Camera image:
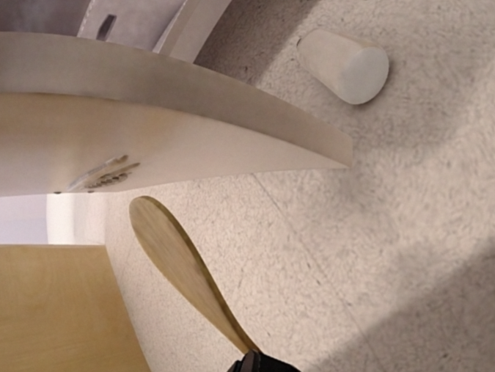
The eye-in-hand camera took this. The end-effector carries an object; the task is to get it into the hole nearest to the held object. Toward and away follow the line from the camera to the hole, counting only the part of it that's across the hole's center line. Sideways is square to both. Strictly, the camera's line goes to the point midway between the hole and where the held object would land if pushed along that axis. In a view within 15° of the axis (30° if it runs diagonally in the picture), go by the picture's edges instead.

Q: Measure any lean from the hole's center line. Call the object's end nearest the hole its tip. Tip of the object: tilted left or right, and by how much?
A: Left by 22°
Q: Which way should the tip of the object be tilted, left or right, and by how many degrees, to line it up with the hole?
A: Right, 22 degrees
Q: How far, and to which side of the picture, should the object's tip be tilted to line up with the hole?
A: 22° to the right
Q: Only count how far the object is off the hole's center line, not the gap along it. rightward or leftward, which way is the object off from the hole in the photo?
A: rightward
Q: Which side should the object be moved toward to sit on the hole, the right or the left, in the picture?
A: left
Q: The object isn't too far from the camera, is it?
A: Yes, it is.
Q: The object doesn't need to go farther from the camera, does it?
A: No, it doesn't.
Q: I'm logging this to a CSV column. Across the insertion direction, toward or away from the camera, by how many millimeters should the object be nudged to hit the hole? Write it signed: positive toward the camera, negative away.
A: 13.1
